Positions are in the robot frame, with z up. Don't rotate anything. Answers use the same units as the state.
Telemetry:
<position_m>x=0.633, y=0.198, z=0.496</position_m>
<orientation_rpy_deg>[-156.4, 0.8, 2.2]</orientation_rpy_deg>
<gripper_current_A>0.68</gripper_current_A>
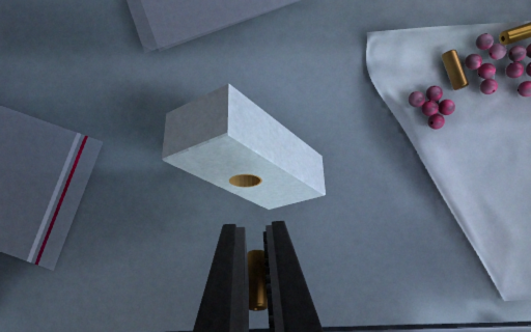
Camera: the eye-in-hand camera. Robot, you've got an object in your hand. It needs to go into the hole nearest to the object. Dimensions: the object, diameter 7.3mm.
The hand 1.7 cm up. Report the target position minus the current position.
x=0.000, y=0.000, z=0.017

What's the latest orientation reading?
[-156.4, 0.8, 2.2]
